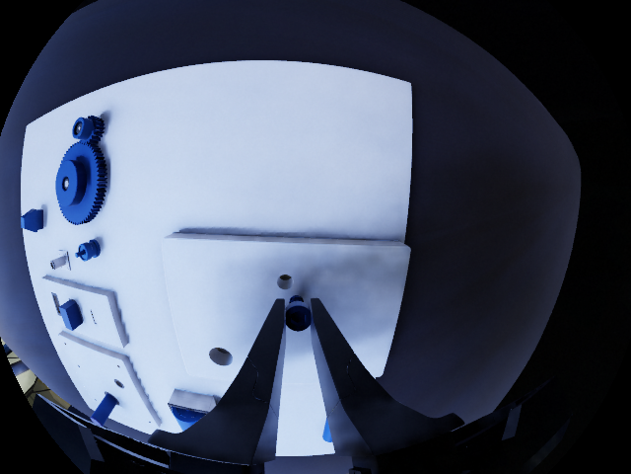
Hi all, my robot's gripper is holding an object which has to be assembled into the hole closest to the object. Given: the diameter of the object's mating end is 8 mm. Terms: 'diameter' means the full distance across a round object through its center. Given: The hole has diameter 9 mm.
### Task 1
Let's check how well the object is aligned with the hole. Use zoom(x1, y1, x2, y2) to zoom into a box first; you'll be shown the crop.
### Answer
zoom(230, 260, 330, 360)
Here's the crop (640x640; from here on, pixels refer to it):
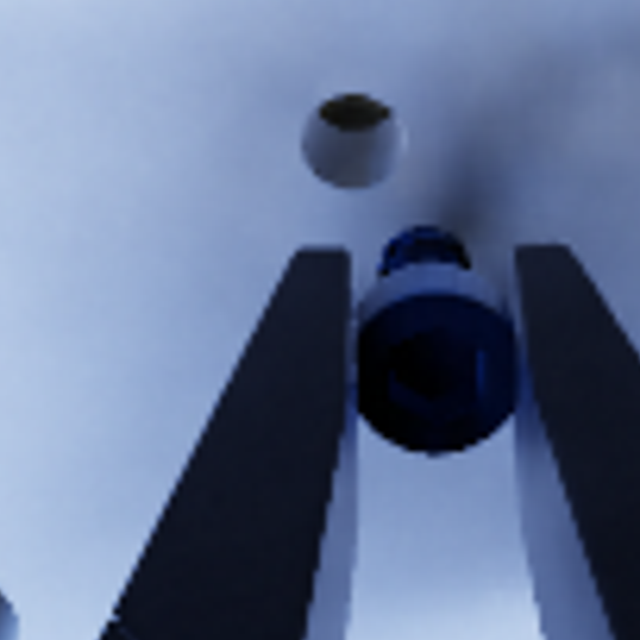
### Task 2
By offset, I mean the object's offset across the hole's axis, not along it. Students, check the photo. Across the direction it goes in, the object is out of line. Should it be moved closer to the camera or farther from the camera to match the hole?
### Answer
Closer
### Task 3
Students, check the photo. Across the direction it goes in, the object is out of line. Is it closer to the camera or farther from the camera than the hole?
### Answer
Farther
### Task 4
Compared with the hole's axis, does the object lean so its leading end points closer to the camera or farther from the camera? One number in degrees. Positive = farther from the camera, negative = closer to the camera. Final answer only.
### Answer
12
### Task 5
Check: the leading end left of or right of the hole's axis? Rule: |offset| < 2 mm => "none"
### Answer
right
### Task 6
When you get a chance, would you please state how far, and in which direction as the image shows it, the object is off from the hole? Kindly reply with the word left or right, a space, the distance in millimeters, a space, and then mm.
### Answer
right 5.7 mm
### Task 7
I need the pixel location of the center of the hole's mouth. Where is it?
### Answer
(353, 143)
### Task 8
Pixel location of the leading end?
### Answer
(424, 267)
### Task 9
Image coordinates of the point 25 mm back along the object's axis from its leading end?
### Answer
(434, 360)
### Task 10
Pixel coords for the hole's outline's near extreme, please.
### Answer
(351, 95)
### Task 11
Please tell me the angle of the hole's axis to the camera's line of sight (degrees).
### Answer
22°
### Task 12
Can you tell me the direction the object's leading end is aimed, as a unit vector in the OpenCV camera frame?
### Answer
[-0.11, 0.01, 0.99]
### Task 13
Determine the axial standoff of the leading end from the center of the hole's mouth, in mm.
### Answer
3.5 mm
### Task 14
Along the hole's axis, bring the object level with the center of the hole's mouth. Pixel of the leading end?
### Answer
(422, 250)
